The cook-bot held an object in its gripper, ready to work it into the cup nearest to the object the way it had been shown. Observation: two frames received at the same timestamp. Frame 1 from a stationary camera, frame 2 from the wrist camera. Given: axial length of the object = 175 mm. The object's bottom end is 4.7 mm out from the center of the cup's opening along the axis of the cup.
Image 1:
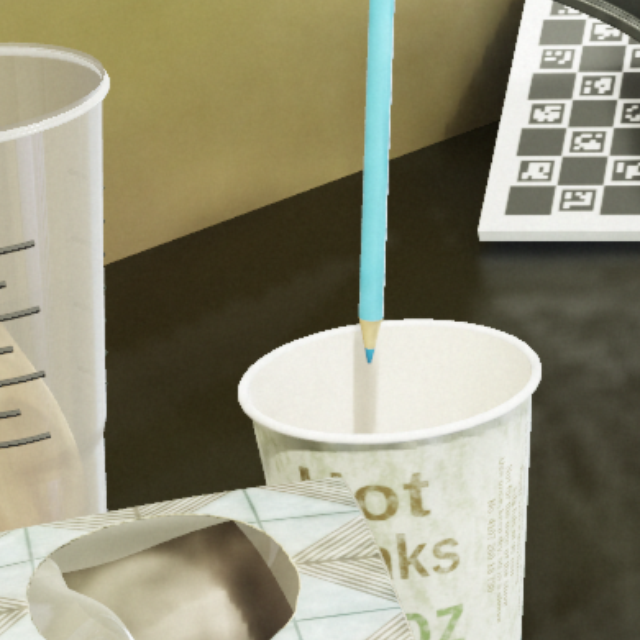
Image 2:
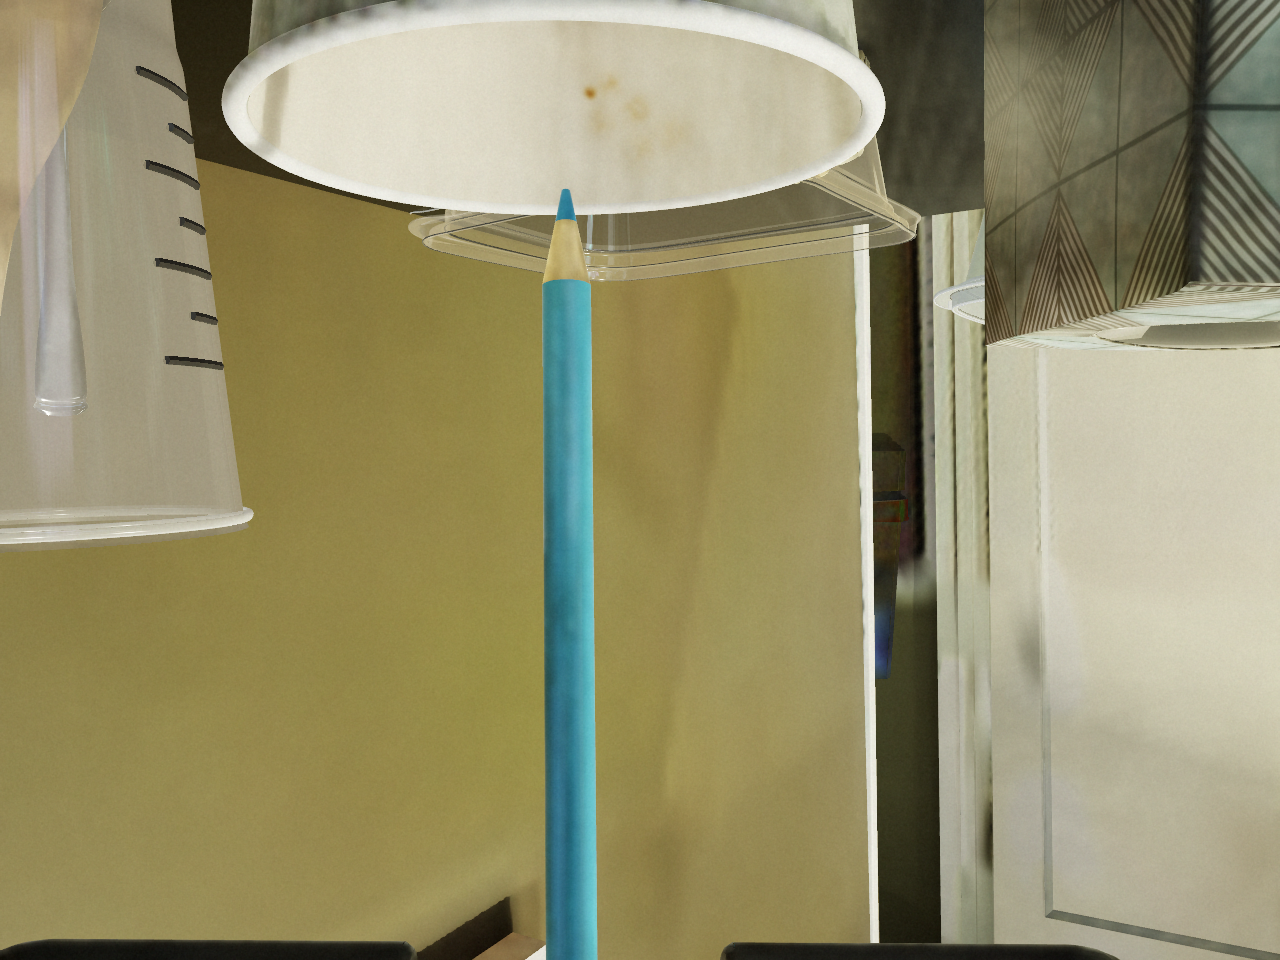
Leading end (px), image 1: [369, 363]
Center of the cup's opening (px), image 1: [389, 375]
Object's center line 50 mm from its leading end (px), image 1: [374, 201]
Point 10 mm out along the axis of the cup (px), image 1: [386, 343]
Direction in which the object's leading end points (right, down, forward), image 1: [-0.04, 0.94, 0.35]
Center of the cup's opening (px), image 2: [560, 144]
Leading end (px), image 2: [565, 188]
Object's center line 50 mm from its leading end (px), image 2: [568, 529]
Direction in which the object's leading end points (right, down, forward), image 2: [-0.01, -1.00, 0.09]
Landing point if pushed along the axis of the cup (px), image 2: [565, 156]
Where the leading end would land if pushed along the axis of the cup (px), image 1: [370, 378]

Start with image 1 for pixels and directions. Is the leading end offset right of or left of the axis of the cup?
Left

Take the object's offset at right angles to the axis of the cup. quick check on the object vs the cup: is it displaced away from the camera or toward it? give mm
toward the camera, 1 mm

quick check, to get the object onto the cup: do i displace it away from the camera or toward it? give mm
away from the camera, 1 mm

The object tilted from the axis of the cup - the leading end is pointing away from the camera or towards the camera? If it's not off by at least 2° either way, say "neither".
neither

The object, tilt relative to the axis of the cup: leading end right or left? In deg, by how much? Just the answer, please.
Left, 6.8°

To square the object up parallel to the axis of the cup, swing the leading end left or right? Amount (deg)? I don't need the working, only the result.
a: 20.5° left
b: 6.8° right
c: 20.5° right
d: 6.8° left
b
